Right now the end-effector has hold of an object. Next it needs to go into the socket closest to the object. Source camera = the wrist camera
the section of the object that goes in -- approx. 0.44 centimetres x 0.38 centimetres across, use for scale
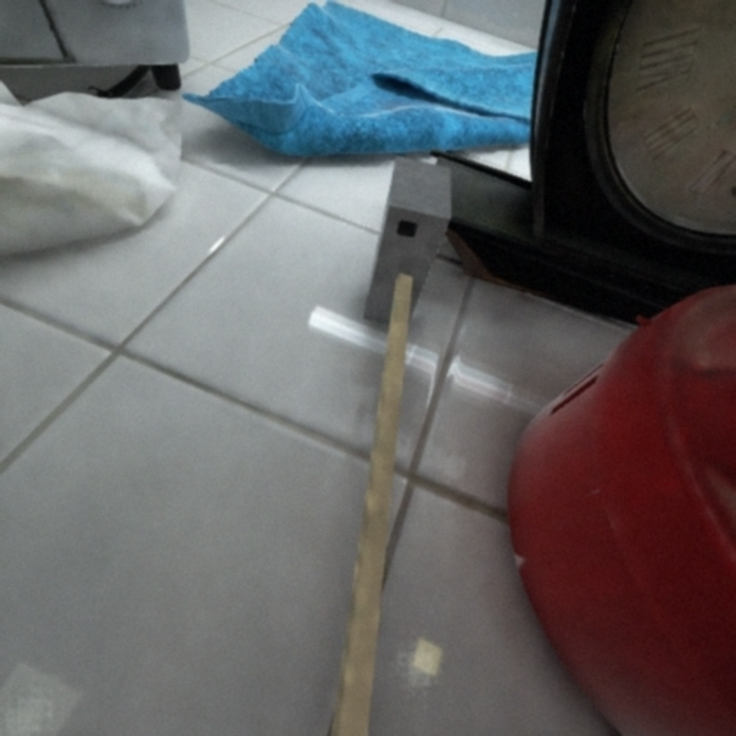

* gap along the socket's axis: 17.9 mm
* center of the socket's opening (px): [407, 229]
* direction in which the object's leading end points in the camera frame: [0.14, -0.81, 0.57]
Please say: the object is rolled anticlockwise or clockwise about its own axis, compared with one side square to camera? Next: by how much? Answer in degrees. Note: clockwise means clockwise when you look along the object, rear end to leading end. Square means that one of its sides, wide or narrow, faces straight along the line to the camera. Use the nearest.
clockwise, 14.0°
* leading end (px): [404, 279]
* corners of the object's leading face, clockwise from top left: [399, 272], [413, 277], [409, 286], [395, 282]
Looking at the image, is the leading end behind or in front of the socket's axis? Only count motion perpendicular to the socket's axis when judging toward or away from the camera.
behind
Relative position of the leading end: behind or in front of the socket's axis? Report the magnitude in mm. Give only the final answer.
behind, 4.6 mm
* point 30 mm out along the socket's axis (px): [400, 297]
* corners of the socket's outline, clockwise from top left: [399, 219], [418, 223], [414, 238], [395, 234]
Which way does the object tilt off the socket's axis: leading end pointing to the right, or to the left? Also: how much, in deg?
right, 1.1°
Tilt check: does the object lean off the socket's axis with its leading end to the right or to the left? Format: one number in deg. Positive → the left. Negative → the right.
-1.1
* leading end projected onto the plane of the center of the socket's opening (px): [407, 241]
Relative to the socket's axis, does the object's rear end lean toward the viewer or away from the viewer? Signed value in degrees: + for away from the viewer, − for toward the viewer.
-1.8
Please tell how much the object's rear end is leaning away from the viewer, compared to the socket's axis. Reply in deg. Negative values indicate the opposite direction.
-1.8
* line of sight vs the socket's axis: 35.2°
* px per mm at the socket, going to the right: 3.2
